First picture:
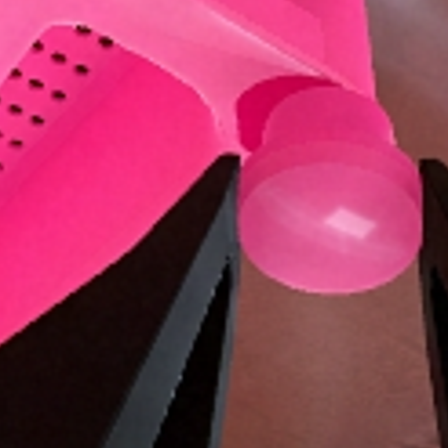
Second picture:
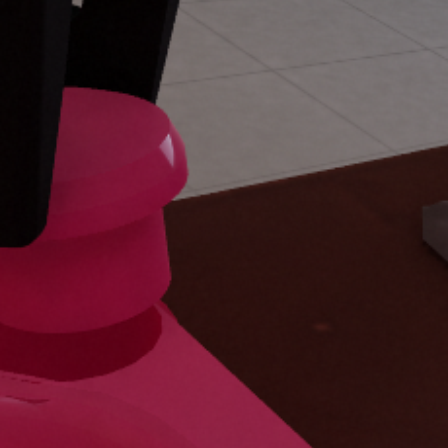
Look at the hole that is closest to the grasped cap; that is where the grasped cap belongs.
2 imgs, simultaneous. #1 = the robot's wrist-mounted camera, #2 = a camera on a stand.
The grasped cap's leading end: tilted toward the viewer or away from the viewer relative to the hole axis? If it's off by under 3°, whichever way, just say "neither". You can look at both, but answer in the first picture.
away
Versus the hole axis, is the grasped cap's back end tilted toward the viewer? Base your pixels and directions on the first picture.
yes
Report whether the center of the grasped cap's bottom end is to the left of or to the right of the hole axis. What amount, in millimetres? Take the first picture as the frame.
right, 5.1 mm
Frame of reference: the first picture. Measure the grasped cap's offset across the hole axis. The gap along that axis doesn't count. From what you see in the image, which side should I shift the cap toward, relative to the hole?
The left
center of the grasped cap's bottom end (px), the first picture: [328, 137]
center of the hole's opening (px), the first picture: [298, 123]
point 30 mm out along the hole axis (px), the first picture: [298, 287]
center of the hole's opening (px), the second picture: [59, 325]
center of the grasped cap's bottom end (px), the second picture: [78, 285]
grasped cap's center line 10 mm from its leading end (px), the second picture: [63, 212]
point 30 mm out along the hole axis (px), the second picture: [45, 89]
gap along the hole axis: 2.9 mm
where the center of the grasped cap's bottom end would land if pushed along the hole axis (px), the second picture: [79, 305]
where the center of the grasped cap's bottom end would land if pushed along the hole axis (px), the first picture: [327, 124]
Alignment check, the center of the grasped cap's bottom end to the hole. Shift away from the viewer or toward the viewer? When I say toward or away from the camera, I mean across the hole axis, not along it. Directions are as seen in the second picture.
toward
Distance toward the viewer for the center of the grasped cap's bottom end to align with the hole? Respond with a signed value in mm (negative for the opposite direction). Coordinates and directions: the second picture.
4.4
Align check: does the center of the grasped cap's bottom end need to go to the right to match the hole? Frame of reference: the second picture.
no
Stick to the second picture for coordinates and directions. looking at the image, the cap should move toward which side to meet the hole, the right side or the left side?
the left side
